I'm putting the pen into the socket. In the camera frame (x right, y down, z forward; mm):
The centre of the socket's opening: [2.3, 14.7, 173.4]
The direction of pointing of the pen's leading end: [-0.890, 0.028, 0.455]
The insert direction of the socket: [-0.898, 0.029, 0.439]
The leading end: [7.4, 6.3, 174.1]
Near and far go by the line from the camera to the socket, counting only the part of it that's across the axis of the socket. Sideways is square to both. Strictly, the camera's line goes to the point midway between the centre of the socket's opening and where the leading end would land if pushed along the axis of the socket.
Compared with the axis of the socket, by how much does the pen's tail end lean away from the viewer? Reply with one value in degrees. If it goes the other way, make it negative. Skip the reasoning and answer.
-1

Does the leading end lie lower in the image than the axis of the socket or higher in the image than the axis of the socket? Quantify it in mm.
8 mm higher

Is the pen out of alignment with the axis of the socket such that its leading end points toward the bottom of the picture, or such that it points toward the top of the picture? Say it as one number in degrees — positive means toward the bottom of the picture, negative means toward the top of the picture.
0

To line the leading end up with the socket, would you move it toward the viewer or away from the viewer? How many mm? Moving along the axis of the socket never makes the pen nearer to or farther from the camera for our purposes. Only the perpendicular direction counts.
2 mm toward
